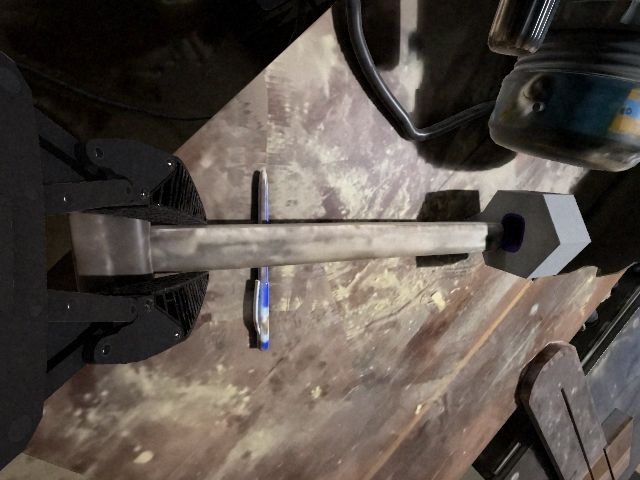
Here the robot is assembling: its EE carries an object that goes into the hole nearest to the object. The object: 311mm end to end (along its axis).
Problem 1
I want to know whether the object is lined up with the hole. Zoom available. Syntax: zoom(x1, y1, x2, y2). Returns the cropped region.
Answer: zoom(400, 100, 580, 280)
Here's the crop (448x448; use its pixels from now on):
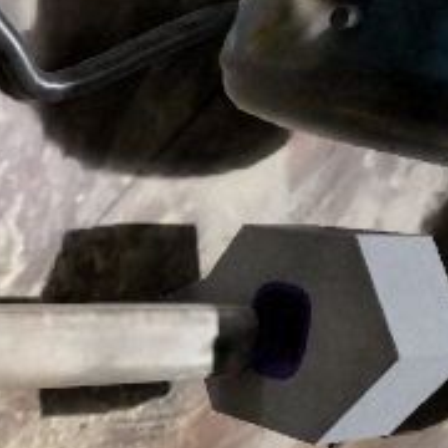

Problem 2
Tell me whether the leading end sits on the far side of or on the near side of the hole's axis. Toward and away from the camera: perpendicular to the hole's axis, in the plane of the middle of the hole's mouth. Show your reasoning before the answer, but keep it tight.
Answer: Leading end at (237, 339), hole at (276, 330)
Gap along the axis ≈ 3.5 mm
Pushed straight in, it lands at (244, 338)
Its miss has a component of 33.1 px to the far side
Scale that way ≈ 2.55 px/mm
Offset = 33.1 / 2.55 = 13.0 mm
So: far side

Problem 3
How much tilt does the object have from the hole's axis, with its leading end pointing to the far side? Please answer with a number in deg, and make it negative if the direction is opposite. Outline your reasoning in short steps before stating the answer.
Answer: If it were straight, the object would be seen about 39° from end-on
It's seen about 38° from end-on
Its back end leans 39 - 38 = 1° to the near side, so its leading end points to the far side
So: 1

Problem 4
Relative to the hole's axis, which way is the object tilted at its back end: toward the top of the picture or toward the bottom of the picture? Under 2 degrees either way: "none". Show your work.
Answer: Leading end at (237, 339)
50 mm back along its center line: (134, 344)
If it were straight, that would be at (132, 345)
The difference has a component of 1.7 px toward the top of the picture
At about 2.97 px/mm, that's 1.7 / 2.97 = 0.6 mm
Its back end leans asin(0.6 / 50) = 1° that way, so its leading end points toward the bottom of the picture
So: none

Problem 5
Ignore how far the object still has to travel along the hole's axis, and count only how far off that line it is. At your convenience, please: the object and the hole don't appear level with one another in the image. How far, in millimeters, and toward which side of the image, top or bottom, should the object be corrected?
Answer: Toward the top, 2.3 mm
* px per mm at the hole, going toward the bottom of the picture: 2.9
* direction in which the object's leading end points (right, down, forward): [0.91, -0.04, 0.41]
